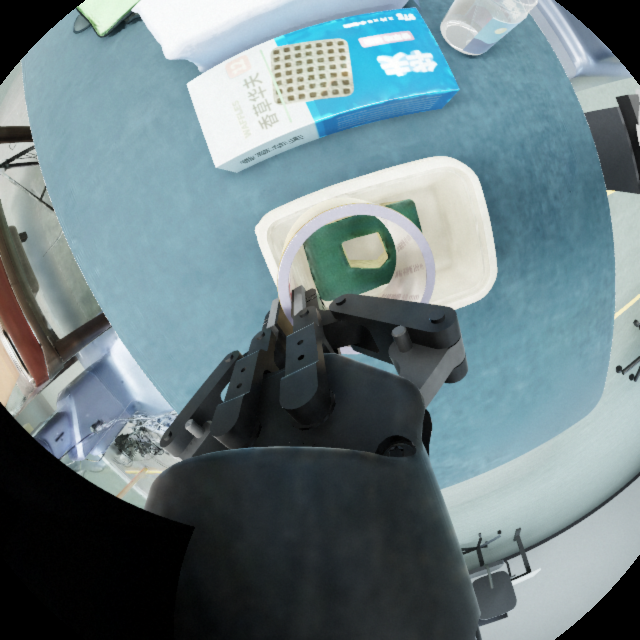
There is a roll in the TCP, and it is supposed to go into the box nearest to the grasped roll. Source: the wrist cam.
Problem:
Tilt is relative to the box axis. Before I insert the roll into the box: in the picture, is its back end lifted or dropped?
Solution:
Dropped
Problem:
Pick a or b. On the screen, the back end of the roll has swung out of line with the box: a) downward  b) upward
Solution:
a
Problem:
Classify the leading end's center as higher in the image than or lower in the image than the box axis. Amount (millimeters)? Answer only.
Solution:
Lower, 2 mm
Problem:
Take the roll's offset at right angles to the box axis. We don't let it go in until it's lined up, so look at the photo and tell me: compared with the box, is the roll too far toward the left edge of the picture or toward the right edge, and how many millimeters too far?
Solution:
Toward the left edge, 34 mm
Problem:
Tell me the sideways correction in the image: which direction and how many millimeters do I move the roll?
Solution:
Right, 34 mm
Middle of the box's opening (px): (388, 256)
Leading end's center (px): (344, 259)
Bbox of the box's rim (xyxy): [260, 161, 492, 346]
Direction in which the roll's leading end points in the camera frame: [-0.07, -0.47, 0.88]
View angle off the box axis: 15°
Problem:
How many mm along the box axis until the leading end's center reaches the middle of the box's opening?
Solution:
Hard to tell when looking along the axis: roughly 0 to 20 mm. A side view would help.
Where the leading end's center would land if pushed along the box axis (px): (344, 256)
